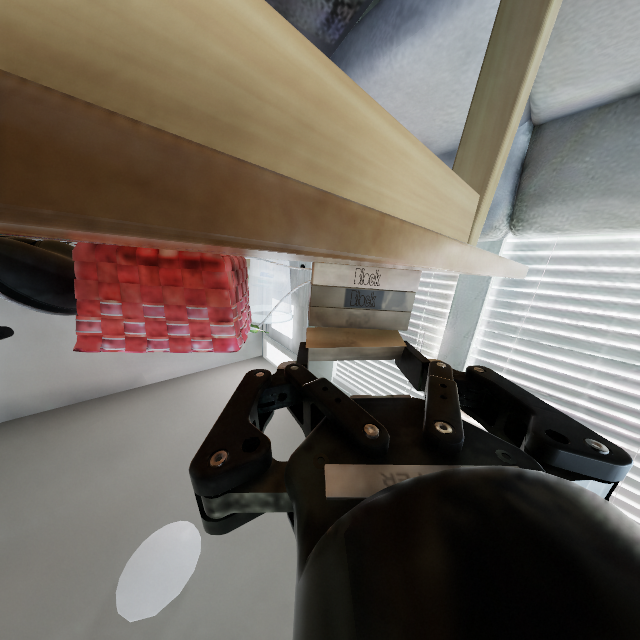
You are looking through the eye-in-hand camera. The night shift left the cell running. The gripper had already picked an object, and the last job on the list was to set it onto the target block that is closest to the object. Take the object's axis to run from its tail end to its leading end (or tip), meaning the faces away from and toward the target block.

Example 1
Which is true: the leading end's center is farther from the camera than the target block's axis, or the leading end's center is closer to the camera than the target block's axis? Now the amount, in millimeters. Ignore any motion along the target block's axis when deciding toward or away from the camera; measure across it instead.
Hard to tell from this view: somewhere between 13.0 mm closer and 0.0 mm. A closer look or another angle would help.
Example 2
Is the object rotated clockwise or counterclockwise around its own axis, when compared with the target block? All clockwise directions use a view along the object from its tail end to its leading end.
counterclockwise
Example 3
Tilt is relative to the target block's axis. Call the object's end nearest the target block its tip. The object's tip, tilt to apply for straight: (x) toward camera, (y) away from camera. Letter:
y
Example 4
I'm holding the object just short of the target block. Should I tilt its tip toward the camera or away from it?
Away from the camera.
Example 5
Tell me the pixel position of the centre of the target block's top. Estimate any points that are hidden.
(355, 323)
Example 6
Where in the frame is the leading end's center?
(354, 336)
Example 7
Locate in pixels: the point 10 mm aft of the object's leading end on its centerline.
(352, 345)
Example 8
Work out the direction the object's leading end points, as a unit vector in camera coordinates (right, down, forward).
[0.01, -0.81, -0.59]
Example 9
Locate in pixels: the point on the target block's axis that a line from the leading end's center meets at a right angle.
(353, 334)
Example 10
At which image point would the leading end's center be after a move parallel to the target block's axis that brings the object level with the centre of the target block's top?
(355, 325)
